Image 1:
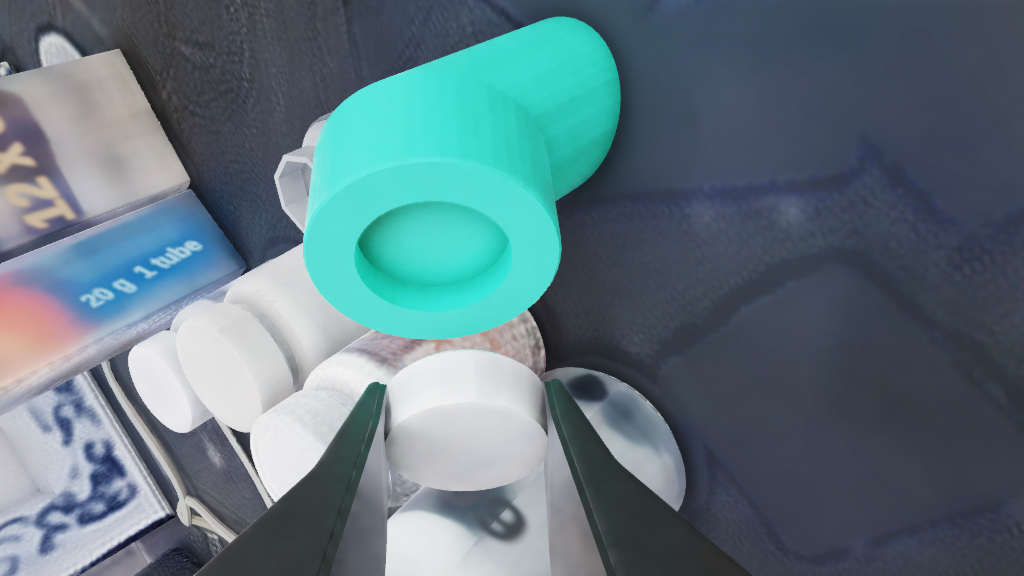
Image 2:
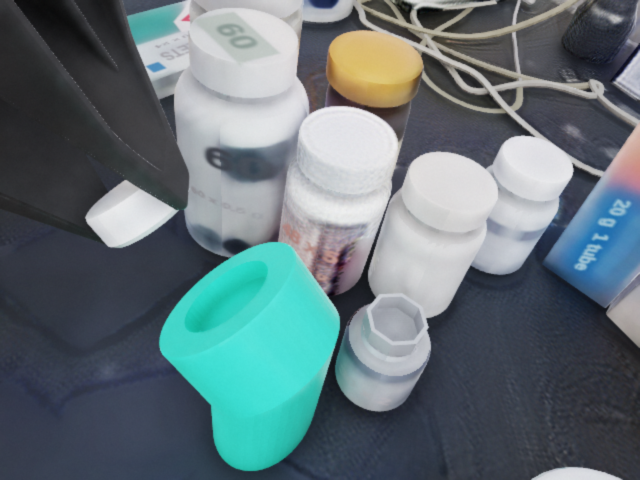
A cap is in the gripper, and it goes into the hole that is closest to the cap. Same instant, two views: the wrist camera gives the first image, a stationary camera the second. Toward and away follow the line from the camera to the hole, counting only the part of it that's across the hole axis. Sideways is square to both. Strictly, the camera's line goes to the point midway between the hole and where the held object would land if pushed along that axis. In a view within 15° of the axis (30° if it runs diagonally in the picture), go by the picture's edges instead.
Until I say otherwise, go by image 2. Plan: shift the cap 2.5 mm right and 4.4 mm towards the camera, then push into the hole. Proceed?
Yes. It's already straight, so go ahead.
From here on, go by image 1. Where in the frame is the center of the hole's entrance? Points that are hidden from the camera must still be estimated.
(433, 260)
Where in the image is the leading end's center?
(465, 394)
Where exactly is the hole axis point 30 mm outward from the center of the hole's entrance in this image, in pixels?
(436, 389)
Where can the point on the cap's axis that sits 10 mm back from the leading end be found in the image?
(466, 445)
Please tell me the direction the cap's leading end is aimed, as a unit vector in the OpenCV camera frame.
[-0.05, -0.74, 0.67]
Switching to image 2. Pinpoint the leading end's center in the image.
(152, 219)
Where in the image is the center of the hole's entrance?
(225, 294)
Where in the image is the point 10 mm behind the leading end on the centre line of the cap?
(128, 190)
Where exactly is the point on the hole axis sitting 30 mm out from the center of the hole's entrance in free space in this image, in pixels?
(161, 216)
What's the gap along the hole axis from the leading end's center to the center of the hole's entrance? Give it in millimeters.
29.9 mm
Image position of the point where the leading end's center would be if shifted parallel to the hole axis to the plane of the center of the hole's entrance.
(215, 295)
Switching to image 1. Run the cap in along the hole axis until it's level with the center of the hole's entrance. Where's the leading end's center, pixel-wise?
(459, 265)
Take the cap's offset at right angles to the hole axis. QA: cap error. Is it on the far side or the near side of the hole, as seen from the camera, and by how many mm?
Far side, 1.6 mm
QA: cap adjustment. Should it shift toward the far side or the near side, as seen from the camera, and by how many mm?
Near side, 1.6 mm
